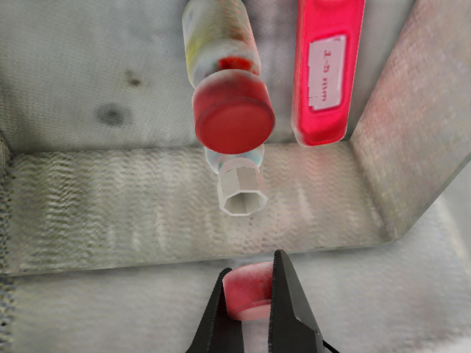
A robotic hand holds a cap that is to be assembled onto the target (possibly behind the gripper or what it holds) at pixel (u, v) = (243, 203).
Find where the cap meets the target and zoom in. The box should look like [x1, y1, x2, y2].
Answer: [140, 160, 330, 350]
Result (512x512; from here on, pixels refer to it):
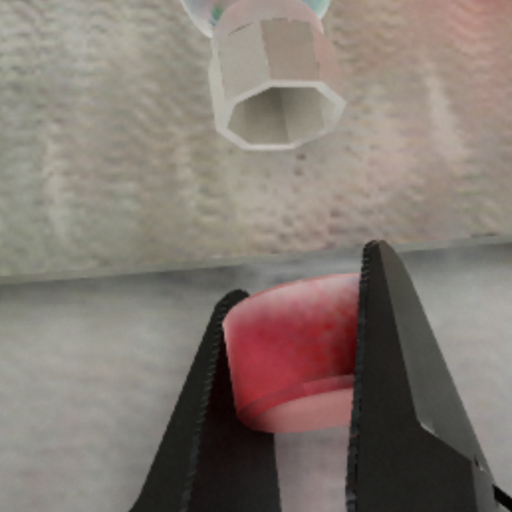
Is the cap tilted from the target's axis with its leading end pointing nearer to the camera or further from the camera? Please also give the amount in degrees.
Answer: Nearer, 6°
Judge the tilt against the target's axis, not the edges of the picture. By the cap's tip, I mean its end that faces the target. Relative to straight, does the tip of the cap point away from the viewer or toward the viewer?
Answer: toward
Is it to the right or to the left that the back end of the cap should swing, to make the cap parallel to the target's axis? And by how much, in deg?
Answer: Left, 1°
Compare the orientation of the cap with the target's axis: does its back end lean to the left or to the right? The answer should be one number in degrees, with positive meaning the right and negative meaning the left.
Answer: +1
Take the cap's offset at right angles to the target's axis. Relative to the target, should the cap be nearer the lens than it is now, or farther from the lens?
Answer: Nearer
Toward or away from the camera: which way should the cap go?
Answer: Toward the camera
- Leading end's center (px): (312, 305)
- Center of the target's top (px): (280, 116)
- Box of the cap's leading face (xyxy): [223, 271, 401, 334]
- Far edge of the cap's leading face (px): (316, 329)
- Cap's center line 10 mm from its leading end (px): (327, 384)
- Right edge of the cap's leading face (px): (401, 288)
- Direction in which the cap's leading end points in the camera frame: [-0.16, -0.85, 0.51]
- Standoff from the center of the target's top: 24.2 mm
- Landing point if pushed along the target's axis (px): (283, 142)
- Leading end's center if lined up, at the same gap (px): (309, 283)
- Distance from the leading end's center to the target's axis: 6.6 mm
